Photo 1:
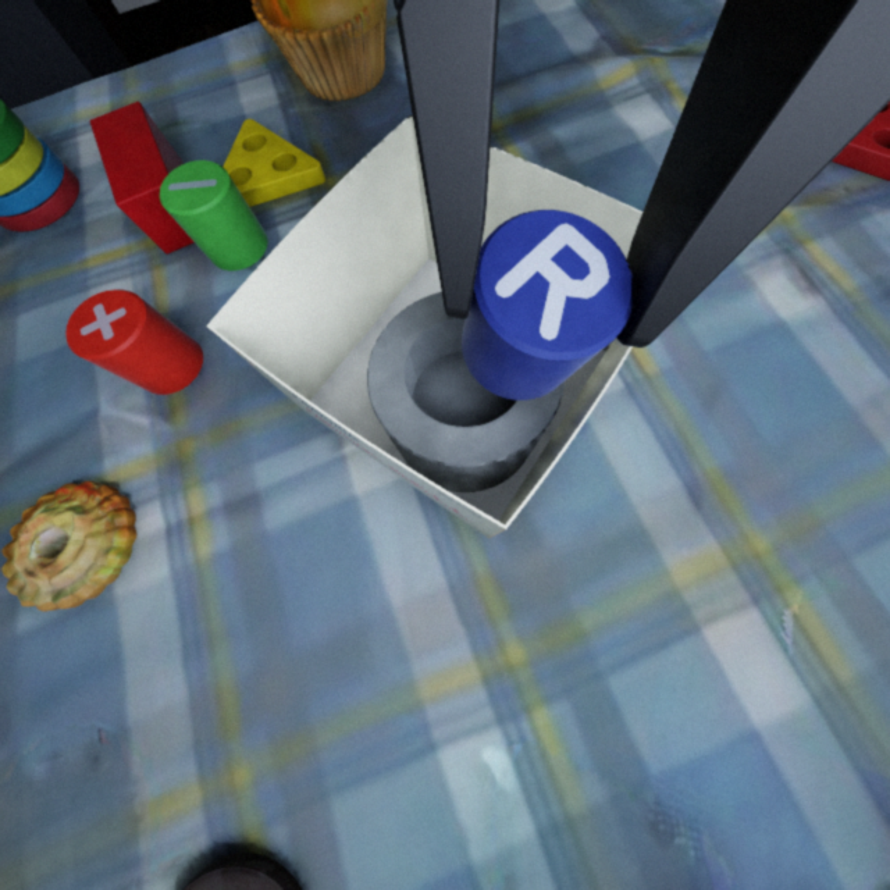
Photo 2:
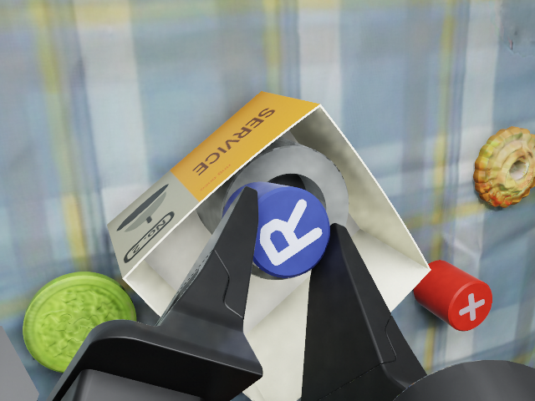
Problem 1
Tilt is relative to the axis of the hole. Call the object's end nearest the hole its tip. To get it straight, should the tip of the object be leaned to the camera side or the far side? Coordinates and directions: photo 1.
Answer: Lean it 8.0° to the camera side.
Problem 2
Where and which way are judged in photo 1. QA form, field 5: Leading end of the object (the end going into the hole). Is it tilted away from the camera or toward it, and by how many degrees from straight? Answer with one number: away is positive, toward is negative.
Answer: 8.0°
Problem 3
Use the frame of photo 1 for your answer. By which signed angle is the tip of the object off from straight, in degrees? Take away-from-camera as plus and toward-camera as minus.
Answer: +8.0°
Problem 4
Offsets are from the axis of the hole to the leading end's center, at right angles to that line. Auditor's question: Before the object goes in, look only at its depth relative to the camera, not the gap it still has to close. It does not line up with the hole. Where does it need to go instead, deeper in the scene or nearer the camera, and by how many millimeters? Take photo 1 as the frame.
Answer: Nearer the camera, 5 mm
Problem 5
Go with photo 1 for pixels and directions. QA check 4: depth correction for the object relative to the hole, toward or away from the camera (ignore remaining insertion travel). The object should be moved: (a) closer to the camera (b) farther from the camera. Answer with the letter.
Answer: a
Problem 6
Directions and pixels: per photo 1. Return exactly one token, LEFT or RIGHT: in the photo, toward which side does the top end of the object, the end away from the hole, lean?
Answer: RIGHT
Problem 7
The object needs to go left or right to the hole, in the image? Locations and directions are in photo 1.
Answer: Left
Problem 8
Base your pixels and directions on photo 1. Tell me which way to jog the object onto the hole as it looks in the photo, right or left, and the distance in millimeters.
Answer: Left, 13 millimeters
